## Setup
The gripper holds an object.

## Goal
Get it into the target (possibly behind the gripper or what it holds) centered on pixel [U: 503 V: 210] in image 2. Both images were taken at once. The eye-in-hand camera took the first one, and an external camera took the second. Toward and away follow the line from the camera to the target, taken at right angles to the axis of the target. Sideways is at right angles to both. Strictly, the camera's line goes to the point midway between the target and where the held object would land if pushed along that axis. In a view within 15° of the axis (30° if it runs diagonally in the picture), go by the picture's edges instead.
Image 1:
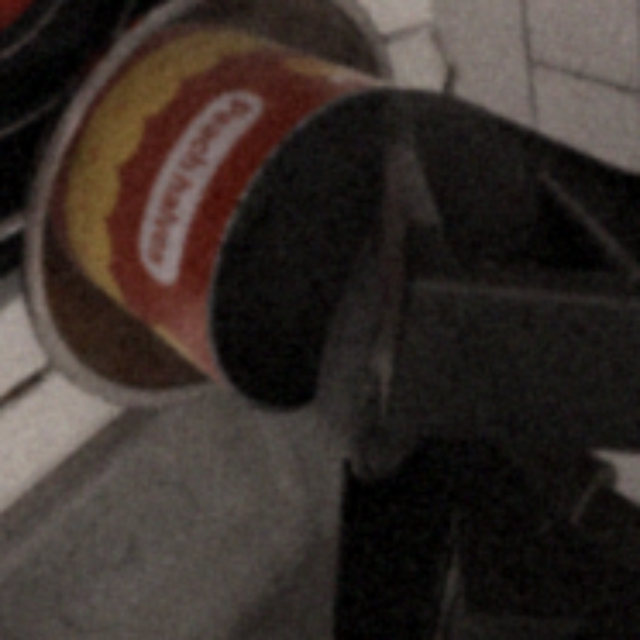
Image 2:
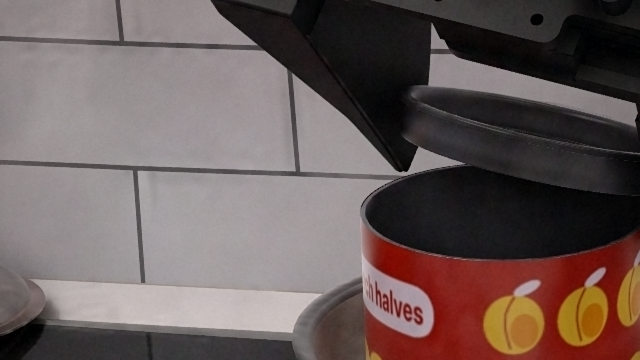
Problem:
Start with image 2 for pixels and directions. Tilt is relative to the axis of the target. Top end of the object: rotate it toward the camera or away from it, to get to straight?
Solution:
Toward
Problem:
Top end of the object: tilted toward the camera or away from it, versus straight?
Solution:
Away
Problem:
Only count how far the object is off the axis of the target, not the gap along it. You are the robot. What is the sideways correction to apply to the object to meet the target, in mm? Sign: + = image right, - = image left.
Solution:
-6.8 mm
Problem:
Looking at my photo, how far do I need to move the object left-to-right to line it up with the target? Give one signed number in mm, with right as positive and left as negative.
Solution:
-6.8 mm
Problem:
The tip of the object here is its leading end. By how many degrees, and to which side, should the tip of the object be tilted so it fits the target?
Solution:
13.3° to the right
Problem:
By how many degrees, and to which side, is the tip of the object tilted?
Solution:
13.3° to the left
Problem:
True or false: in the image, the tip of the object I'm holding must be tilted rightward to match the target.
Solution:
True
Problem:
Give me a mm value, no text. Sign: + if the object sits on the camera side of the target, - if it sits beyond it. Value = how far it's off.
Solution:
-2.2
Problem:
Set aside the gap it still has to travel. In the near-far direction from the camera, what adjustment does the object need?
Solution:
Move it nearer the camera.
